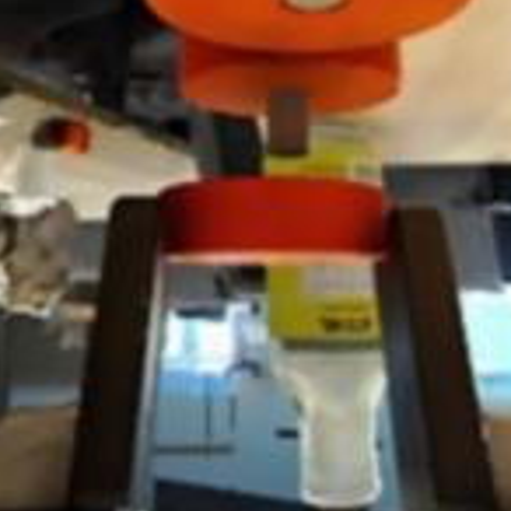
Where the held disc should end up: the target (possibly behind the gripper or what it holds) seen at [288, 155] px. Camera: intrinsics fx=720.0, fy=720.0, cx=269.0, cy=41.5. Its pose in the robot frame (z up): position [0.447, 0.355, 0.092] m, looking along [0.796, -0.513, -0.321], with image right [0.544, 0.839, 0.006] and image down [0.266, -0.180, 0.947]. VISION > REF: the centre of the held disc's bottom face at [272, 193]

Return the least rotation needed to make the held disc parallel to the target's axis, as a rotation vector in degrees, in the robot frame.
[0, 1, 0]

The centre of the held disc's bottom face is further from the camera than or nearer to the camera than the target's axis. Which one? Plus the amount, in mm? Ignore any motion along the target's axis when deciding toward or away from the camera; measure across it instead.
Hard to tell from this view: probably between 0.0 mm and 14.0 mm further. A closer look or another angle would help.

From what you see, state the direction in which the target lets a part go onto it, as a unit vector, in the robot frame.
[0.00, 0.00, -1.00]

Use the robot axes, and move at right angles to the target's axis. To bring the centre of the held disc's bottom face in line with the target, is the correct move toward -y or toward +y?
+y

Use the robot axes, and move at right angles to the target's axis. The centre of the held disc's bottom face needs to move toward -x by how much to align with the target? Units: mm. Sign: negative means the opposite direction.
0.7
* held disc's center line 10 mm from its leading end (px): [272, 257]
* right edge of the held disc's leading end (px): [386, 193]
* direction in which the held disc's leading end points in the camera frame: [0.00, -0.94, 0.33]
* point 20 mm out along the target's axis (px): [290, 286]
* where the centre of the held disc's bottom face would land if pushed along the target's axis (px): [272, 158]
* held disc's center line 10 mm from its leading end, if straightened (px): [272, 257]
